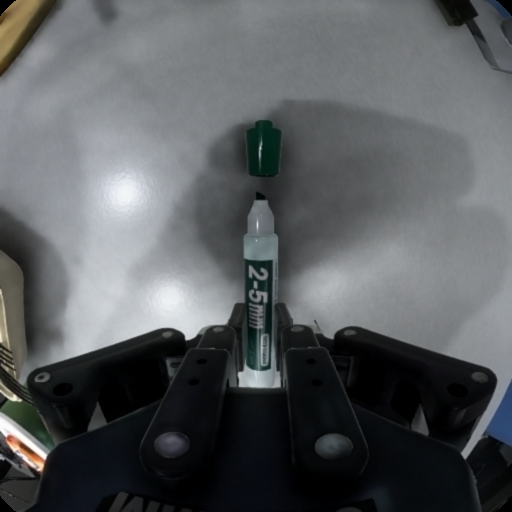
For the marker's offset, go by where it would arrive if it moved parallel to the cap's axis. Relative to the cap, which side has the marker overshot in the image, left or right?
Left
